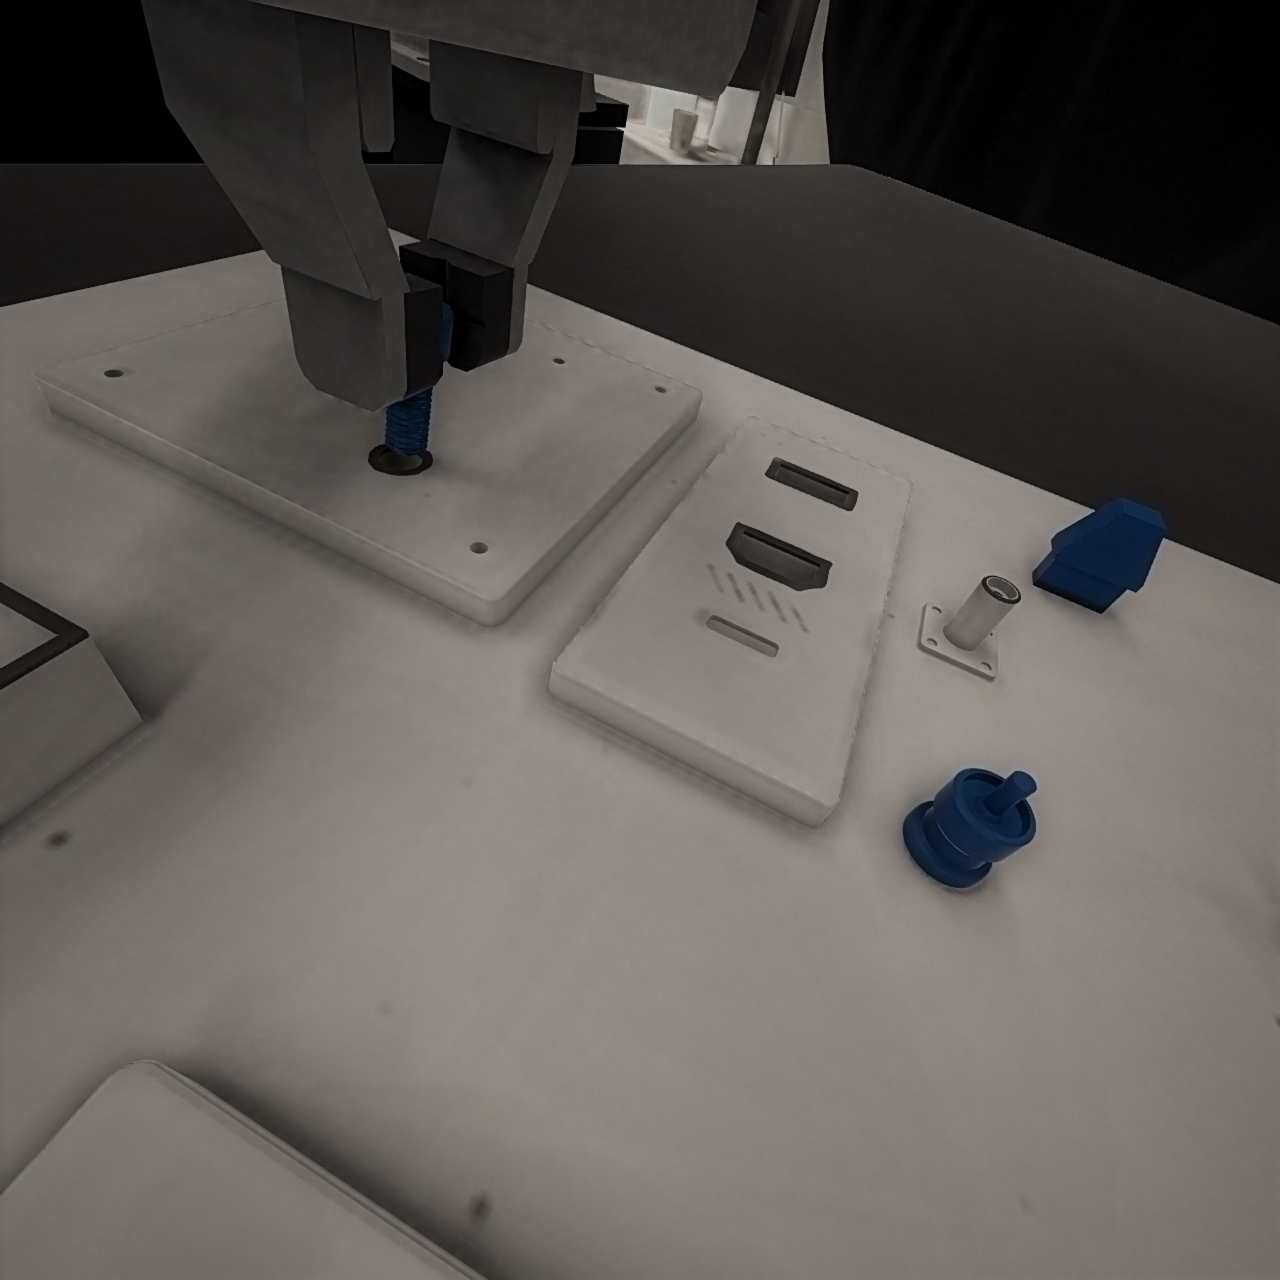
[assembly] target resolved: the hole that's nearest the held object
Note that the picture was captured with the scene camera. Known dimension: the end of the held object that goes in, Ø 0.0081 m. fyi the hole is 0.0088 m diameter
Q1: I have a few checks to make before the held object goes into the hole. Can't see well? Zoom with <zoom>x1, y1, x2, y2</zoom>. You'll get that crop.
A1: <zoom>330, 360, 480, 510</zoom>
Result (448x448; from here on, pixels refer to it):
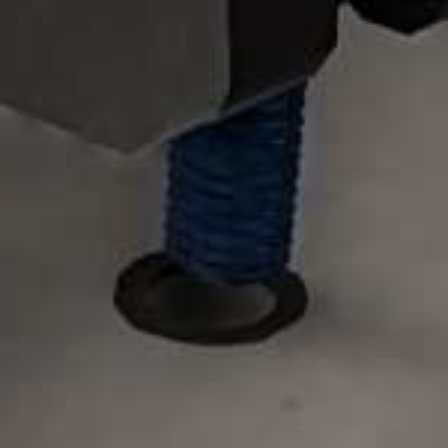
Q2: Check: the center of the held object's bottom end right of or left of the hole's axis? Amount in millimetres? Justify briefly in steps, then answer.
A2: Bottom at [227, 255], hole at [211, 293]
Gap along the axis ≈ 4.4 mm
Pushed straight in, it lands at [231, 311]
Its miss has a component of 19.1 px right
Scale that way ≈ 15.1 px/mm
Offset = 19.1 / 15.1 = 1.3 mm
Answer: 1.3 mm right
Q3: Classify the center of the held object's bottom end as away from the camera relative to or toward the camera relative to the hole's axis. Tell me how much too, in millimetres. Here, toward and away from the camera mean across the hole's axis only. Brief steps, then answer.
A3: Bottom at [227, 255], hole at [211, 293]
Gap along the axis ≈ 4.4 mm
Pushed straight in, it lands at [231, 311]
Its miss has a component of 17.1 px toward the camera
Scale that way ≈ 8.01 px/mm
Offset = 17.1 / 8.01 = 2.1 mm
Answer: 2.1 mm toward
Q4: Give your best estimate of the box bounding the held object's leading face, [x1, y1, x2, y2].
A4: [164, 221, 289, 289]
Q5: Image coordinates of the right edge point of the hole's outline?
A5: [277, 295]
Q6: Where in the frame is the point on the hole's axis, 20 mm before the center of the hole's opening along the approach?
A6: [190, 16]
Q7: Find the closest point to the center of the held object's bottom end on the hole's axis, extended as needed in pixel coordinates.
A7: [206, 237]
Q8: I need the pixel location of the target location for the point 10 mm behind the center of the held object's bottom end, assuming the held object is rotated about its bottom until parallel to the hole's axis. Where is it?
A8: [218, 117]
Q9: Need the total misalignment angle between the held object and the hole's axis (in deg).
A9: 6
